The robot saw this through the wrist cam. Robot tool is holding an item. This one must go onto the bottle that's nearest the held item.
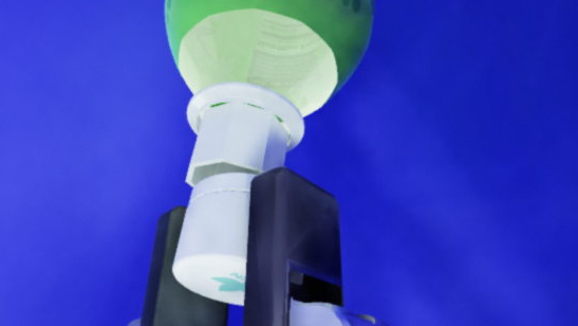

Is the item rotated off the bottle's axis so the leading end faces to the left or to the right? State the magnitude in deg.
Left, 1 degree

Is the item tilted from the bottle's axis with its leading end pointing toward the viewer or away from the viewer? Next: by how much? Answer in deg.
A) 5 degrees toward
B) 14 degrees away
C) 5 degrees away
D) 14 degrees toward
C

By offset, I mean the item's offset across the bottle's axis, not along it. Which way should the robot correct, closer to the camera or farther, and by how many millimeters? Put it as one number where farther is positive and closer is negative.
-1.3 mm

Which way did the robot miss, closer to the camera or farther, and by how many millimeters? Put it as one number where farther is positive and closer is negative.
+1.3 mm

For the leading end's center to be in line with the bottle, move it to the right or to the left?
Left
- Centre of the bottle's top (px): (231, 185)
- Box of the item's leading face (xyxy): [191, 171, 310, 233]
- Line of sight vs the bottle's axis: 62 degrees
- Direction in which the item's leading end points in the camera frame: [0.17, -0.82, 0.54]
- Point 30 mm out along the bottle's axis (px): (205, 304)
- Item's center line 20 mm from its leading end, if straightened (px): (235, 284)
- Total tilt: 5 degrees
